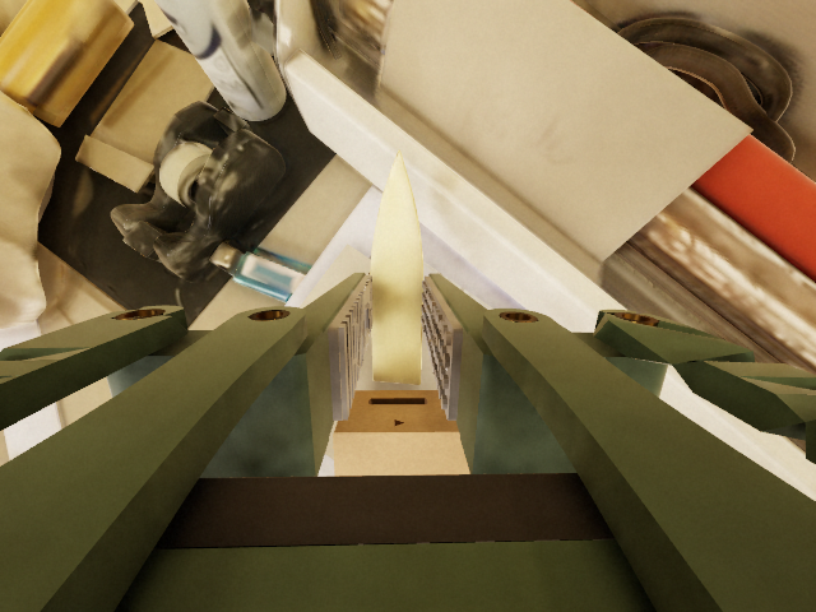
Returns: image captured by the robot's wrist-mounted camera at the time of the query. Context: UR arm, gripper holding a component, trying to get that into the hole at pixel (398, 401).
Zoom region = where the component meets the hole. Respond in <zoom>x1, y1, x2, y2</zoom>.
<zoom>290, 220, 530, 460</zoom>
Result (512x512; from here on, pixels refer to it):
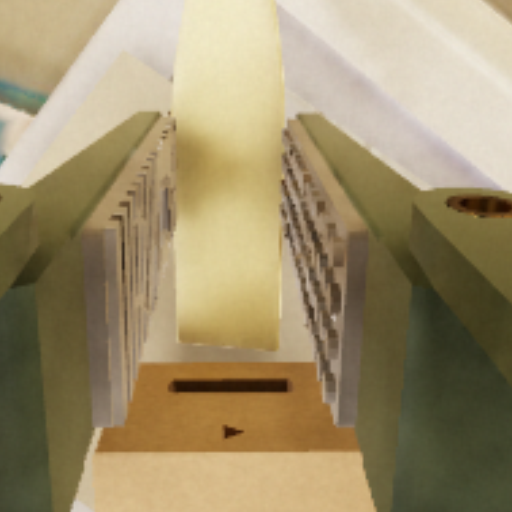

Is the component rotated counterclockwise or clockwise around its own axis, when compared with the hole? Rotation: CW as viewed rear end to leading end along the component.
Clockwise

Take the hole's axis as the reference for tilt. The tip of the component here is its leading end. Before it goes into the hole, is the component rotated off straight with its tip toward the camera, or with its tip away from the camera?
It's rotated with its tip away from the camera.

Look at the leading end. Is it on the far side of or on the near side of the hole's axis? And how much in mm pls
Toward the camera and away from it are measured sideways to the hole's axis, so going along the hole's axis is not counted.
Far side, 16.4 mm

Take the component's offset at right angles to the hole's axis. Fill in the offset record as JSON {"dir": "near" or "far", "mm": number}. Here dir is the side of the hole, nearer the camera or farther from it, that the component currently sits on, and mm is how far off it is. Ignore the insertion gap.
{"dir": "far", "mm": 16.4}

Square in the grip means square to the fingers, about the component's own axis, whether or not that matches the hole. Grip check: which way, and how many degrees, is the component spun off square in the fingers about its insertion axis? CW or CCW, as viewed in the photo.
CW 10°

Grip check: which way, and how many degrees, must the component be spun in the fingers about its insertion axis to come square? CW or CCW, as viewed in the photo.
CCW 10°

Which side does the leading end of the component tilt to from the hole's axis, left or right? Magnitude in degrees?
0 deg
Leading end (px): [228, 345]
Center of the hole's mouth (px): [231, 386]
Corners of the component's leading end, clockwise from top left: [180, 338], [279, 345], [278, 353], [176, 345]
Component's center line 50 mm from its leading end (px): [229, 116]
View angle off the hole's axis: 61 deg
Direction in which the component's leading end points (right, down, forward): [-0.01, 0.98, 0.22]
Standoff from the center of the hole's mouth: 0.5 mm
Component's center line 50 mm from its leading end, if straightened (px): [228, 116]
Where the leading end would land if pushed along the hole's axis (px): [228, 347]
